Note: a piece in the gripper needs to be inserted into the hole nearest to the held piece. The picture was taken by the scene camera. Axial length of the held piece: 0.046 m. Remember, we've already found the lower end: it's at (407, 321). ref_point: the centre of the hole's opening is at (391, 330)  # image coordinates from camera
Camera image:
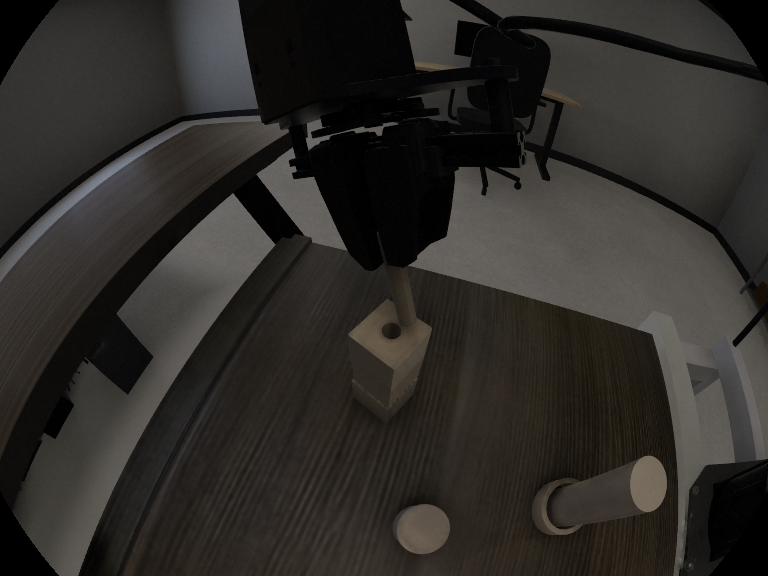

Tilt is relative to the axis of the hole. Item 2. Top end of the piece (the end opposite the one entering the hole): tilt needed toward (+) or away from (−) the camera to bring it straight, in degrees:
11.3°
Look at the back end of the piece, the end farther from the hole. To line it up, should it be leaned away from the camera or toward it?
Toward it
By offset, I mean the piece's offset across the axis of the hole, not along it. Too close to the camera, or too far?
Too far.
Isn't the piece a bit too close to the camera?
No
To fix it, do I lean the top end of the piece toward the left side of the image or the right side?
Right side
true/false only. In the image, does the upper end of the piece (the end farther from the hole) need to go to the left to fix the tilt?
false
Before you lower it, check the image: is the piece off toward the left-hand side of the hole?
No
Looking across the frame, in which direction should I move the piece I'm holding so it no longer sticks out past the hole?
To the left.
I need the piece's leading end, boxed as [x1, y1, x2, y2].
[398, 315, 416, 327]
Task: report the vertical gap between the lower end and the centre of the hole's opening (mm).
5.6 mm
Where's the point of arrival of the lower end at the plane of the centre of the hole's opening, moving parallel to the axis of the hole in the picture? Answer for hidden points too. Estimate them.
(406, 328)
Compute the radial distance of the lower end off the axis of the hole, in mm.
7.6 mm
